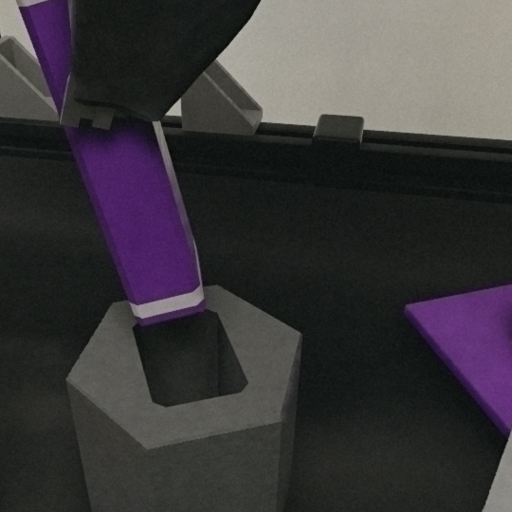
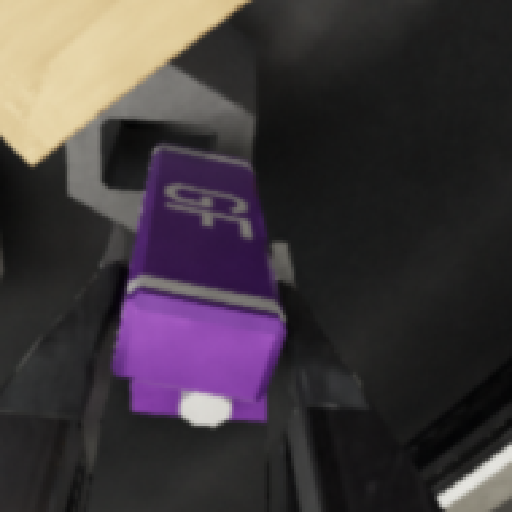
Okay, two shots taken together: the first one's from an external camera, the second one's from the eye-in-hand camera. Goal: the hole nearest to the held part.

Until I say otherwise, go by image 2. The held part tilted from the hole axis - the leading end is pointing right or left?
left
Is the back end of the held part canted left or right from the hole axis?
right
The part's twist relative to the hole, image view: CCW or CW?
CW
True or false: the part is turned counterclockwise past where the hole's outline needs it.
False
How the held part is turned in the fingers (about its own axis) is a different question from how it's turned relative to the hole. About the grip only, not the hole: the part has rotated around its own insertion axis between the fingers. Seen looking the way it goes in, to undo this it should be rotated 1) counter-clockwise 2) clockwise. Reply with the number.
1
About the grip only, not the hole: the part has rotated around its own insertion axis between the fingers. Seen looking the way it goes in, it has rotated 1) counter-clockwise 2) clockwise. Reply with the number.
2
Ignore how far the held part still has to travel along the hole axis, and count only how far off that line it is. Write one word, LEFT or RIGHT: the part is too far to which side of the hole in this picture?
RIGHT
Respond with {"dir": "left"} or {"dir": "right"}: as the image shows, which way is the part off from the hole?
{"dir": "right"}
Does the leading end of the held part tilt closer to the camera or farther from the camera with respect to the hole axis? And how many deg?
11.7 degrees farther
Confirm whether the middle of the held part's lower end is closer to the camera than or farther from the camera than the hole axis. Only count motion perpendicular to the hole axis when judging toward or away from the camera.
closer
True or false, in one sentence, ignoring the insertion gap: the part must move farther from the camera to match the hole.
True, it must move farther from the camera.
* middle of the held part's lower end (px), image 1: [170, 292]
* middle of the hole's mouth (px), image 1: [187, 353]
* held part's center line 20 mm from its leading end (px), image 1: [141, 203]
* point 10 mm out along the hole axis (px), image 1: [185, 312]
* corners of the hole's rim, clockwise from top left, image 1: [130, 322], [214, 307], [251, 390], [154, 409]
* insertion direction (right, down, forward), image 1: [0.05, 0.81, 0.59]
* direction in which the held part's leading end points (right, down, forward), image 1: [0.25, 0.79, 0.56]
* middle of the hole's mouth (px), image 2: [157, 158]
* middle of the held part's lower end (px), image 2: [197, 178]
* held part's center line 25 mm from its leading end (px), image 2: [197, 228]
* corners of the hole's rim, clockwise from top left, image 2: [100, 117], [218, 125], [212, 197], [101, 188]
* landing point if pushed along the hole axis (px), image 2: [200, 158]
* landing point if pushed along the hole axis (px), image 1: [173, 325]
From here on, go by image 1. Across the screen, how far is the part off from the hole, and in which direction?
2 mm to the left
